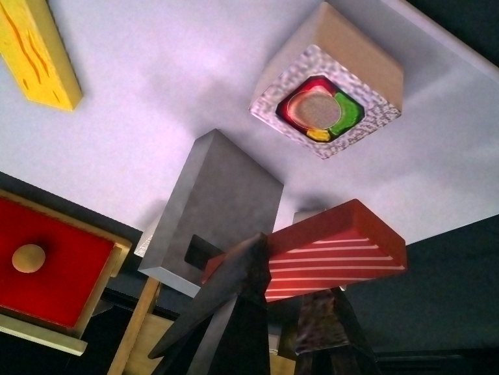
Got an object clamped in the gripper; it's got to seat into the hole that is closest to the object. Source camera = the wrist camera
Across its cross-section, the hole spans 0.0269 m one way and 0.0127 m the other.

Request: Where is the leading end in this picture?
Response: (227, 283)
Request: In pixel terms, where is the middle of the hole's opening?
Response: (212, 260)
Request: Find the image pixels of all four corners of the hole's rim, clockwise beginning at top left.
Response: (193, 233), (237, 260), (230, 286), (183, 260)
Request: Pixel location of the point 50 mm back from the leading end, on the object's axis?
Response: (315, 256)
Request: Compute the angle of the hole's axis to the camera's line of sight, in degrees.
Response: 38°
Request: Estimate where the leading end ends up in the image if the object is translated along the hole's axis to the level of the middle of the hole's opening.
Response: (220, 284)
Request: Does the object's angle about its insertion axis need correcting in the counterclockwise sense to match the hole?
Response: Yes.
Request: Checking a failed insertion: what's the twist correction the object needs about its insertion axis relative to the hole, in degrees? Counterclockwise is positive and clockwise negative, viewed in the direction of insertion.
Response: 2°
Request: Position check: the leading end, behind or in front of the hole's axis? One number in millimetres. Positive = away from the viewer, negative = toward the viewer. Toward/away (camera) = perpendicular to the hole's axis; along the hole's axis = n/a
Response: 2.9
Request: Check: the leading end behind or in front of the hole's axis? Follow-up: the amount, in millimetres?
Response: Behind, 2.9 mm
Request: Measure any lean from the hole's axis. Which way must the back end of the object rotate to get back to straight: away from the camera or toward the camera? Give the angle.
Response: Away from the camera, 2°
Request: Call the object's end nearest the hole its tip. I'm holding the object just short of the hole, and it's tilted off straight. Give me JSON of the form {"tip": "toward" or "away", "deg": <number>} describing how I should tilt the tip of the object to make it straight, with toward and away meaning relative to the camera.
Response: {"tip": "toward", "deg": 2}
